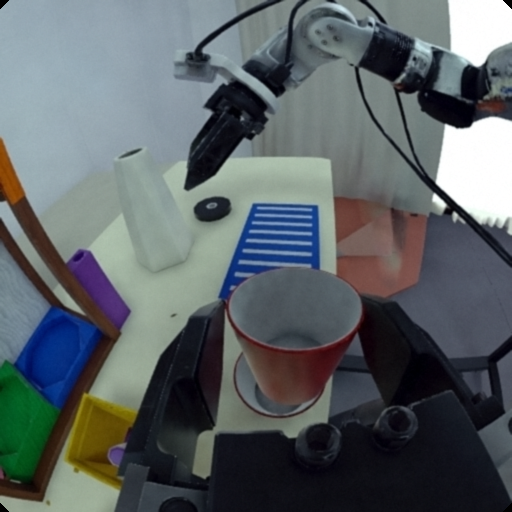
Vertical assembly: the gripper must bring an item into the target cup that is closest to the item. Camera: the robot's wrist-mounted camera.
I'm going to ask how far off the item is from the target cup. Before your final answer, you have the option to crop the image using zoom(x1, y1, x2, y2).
zoom(180, 290, 390, 500)
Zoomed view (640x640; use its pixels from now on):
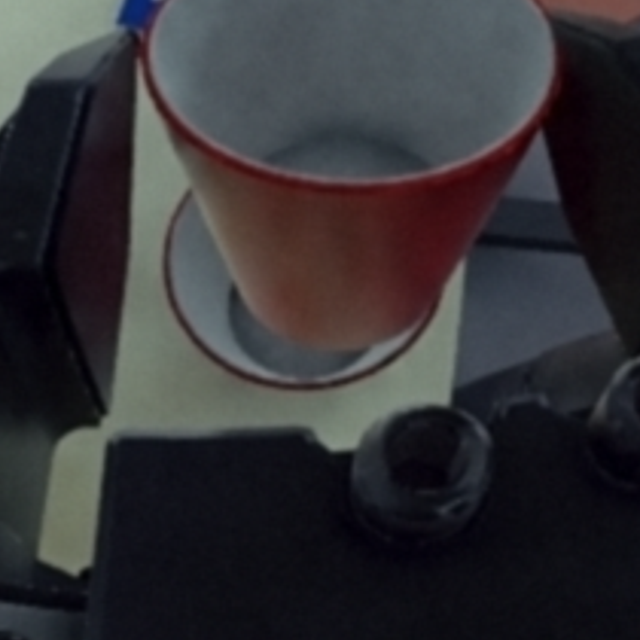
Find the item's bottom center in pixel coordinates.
(340, 263)
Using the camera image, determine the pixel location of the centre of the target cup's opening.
(305, 252)
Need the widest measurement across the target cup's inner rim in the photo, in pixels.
268 px
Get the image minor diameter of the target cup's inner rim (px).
242 px
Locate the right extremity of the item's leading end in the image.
(444, 262)
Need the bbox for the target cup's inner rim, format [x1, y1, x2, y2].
[171, 138, 438, 381]
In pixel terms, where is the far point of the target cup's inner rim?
(310, 137)
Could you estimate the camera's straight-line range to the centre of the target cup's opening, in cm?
14.5 cm
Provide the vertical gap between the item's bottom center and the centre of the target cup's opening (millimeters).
11.7 mm
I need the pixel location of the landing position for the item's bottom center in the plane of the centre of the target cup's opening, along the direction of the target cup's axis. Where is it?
(338, 284)
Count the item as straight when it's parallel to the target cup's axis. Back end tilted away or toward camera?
away
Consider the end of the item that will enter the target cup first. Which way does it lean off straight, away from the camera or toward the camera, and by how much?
Toward the camera, 16.3°
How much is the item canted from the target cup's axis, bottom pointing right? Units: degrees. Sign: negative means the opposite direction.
-0.3
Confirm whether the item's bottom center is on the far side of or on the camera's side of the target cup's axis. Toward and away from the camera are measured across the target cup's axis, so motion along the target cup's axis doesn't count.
Camera's side
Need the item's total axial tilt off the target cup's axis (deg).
16.3°
